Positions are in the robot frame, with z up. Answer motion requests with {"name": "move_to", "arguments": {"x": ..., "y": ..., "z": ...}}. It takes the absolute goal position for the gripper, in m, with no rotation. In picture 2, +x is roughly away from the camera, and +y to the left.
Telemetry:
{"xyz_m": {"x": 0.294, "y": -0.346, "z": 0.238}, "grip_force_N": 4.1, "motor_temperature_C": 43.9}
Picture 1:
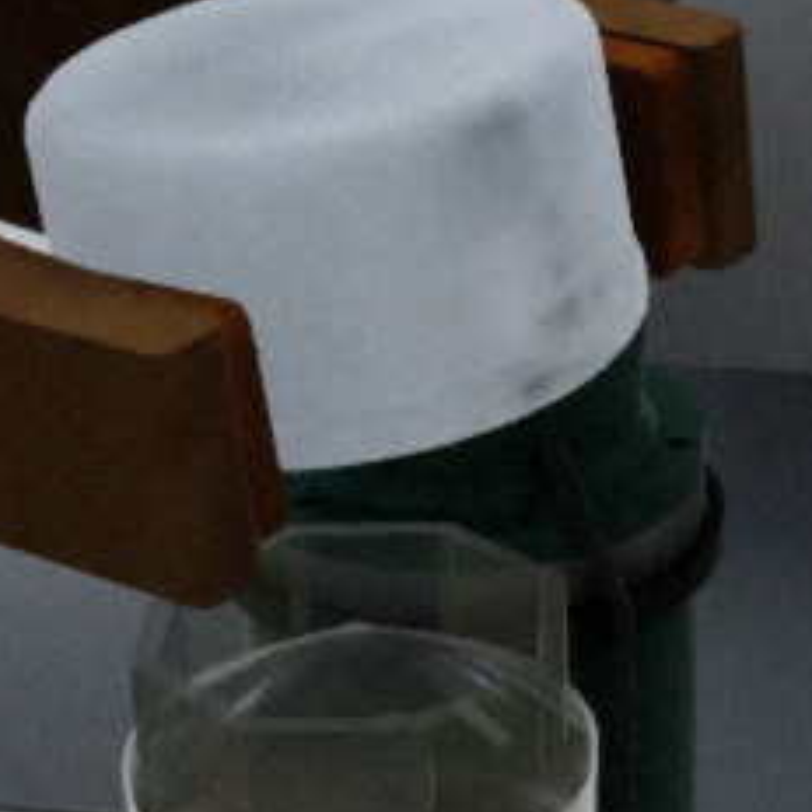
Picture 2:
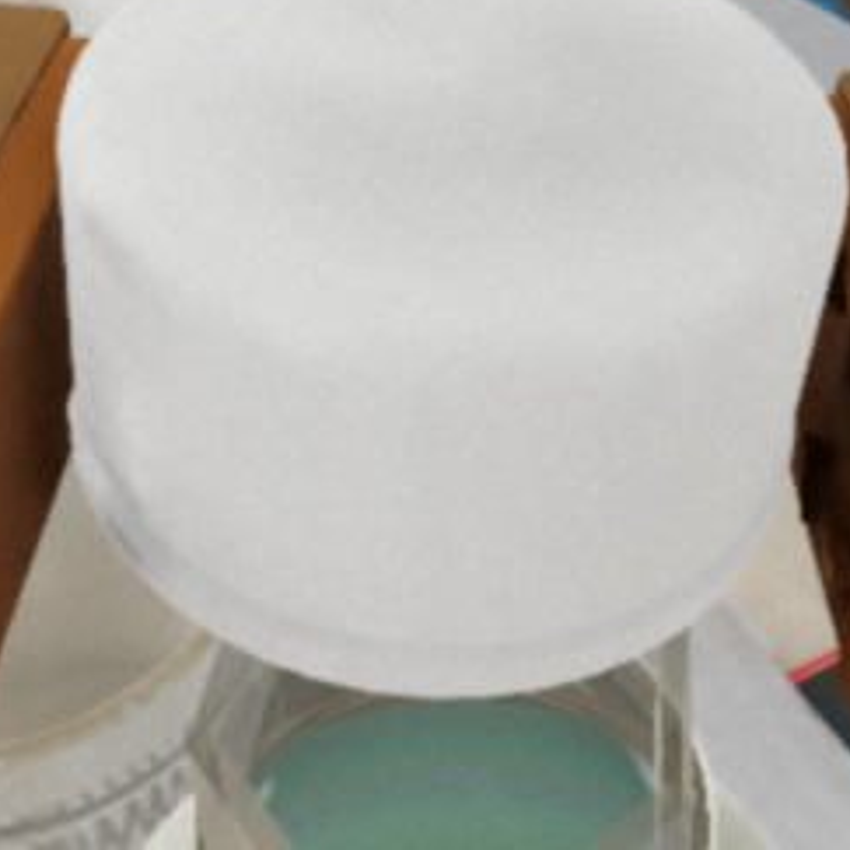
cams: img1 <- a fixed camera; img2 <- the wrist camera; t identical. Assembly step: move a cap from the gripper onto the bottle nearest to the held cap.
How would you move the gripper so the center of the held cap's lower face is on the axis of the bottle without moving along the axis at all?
{"name": "move_to", "arguments": {"x": 0.292, "y": -0.346, "z": 0.238}}
